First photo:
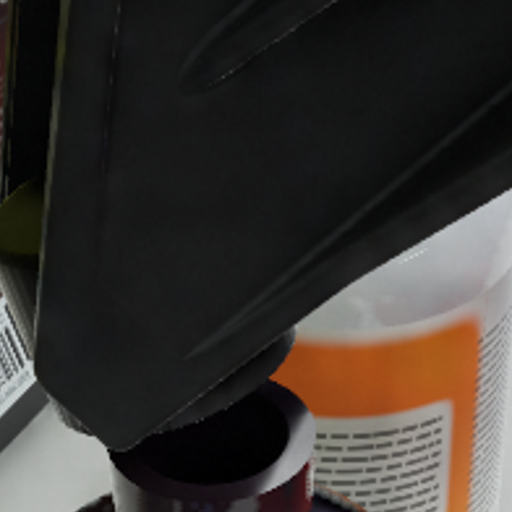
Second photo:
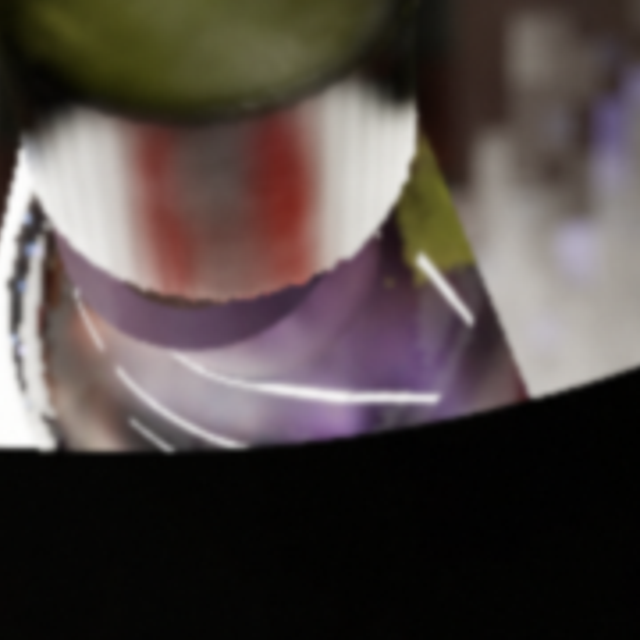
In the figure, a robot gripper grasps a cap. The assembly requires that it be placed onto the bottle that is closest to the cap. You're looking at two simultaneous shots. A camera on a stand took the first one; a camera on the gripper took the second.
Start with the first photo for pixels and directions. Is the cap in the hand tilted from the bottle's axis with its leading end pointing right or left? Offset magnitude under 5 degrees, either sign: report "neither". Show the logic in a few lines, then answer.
Leading end at (175, 365)
10 mm back along its center line: (141, 281)
If it were straight, that would be at (170, 284)
The difference has a component of 29.6 px left
At about 10.06 px/mm, that's 29.6 / 10.06 = 2.9 mm
Its rear end leans asin(2.9 / 10) = 17° that way, so its leading end points right
Answer: right
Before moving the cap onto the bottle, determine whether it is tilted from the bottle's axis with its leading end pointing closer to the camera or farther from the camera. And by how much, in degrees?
closer, 9 degrees
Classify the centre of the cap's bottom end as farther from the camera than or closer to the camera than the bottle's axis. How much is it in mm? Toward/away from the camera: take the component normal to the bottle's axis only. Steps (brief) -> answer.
The first photo: leading end at (175, 365), bottle at (211, 432)
The second photo: leading end at (218, 121), bottle at (197, 192)
Let g be the gap along the axis, d the offset away from the first photo's camera, and s the offset to the right in the first photo
s ≈ -3.3 mm
In the first photo it looks 7.1 mm out along the axis: 0.78 g + 0.63 d + 0.01 s = 7.1
In the second photo it looks 2.2 mm out along the axis: 0.36 g - 0.71 d - 0.6 s = 2.2
Solving: g = 6.7 mm, d = 3.1 mm
Answer: farther, 3.1 mm
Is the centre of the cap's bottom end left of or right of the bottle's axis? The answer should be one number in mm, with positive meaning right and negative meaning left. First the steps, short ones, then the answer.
Leading end at (175, 365), bottle at (211, 432)
Gap along the axis ≈ 6.7 mm
Pushed straight on, it lands at (179, 416)
Its miss has a component of 31.0 px left
Scale that way ≈ 9.54 px/mm
Offset = 31.0 / 9.54 = 3.2 mm
Answer: -3.2
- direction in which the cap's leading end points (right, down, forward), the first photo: [0.28, 0.76, 0.58]
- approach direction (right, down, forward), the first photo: [-0.03, 0.71, 0.70]
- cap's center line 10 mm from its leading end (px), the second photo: (209, 34)
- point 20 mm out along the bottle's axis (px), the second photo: (112, 107)
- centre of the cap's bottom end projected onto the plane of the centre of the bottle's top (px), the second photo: (241, 149)
